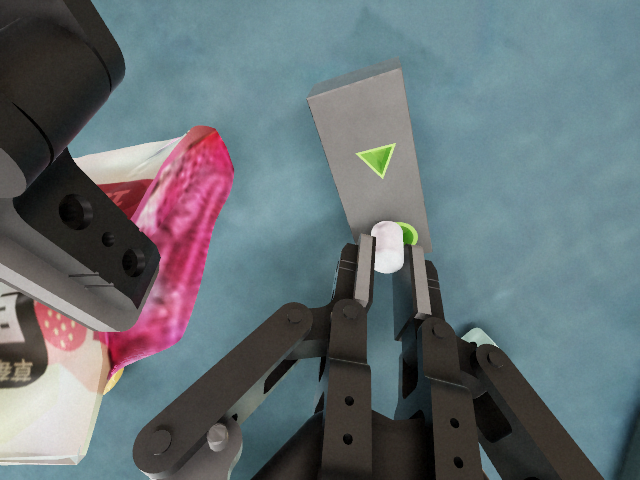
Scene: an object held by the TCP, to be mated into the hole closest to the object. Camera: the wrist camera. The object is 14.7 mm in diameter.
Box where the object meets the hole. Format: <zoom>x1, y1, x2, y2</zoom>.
<zoom>340, 180, 440, 280</zoom>
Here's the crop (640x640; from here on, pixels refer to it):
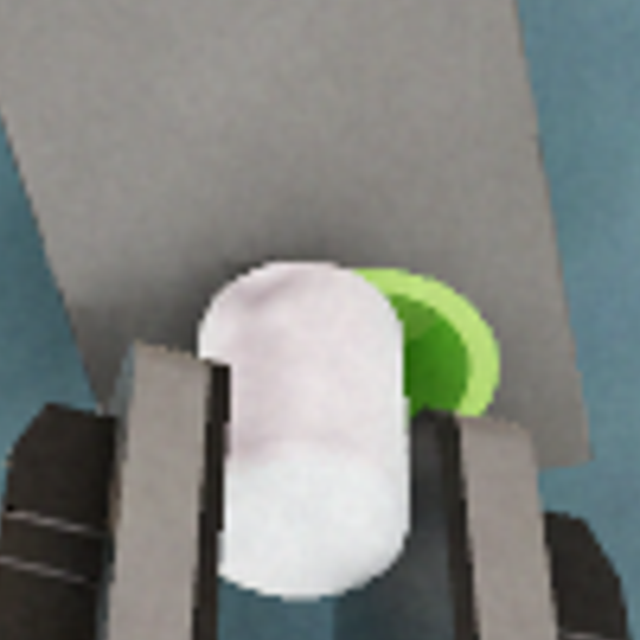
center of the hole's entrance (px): (365, 373)
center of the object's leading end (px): (300, 330)
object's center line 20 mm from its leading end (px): (297, 520)
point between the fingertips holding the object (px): (285, 541)
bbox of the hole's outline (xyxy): [263, 291, 471, 451]
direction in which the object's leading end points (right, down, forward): [0.16, -0.67, 0.73]
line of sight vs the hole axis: 38 deg
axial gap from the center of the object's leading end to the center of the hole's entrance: 2 mm
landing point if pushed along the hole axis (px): (299, 315)
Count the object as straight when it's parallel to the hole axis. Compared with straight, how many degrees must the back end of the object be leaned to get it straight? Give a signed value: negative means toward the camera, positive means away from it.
-4°
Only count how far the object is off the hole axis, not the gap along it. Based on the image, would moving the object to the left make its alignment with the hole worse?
Yes
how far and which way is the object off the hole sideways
5 mm left
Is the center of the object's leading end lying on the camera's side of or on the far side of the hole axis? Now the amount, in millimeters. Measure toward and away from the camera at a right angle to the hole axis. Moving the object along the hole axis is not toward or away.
camera's side, 6 mm
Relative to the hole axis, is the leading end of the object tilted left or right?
right
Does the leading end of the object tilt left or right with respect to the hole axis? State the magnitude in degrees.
right, 2 deg
